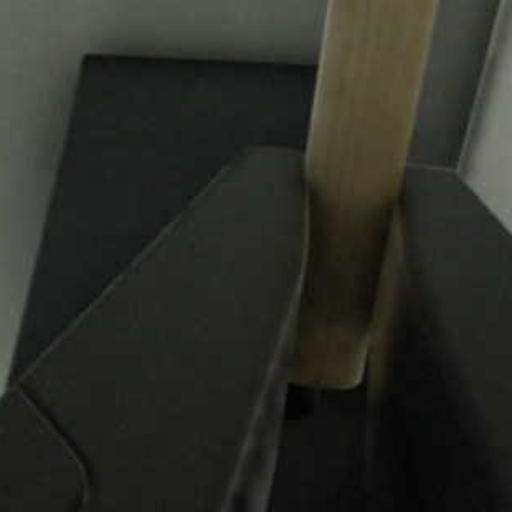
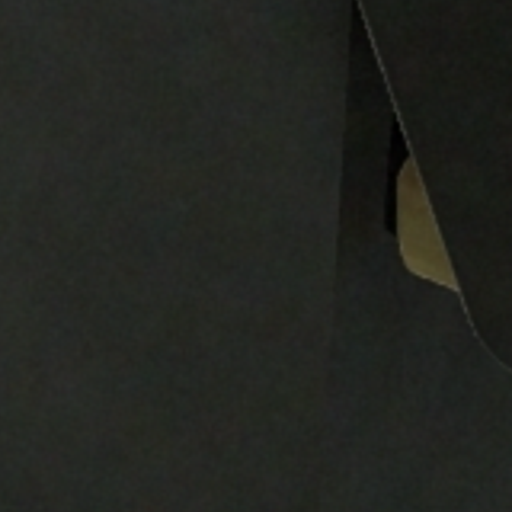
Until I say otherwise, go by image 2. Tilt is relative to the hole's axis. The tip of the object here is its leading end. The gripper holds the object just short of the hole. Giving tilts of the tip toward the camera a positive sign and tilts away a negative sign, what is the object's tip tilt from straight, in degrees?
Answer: -7°
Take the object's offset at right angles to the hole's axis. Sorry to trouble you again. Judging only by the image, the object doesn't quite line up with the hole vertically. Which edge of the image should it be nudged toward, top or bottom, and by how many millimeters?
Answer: Top, 2.3 mm
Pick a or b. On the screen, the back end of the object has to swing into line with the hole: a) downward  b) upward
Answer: a
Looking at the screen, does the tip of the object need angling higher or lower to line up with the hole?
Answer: Higher
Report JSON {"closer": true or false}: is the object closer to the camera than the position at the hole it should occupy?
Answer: {"closer": true}
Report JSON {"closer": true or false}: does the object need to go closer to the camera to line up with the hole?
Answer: {"closer": false}
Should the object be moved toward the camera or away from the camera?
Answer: away from the camera
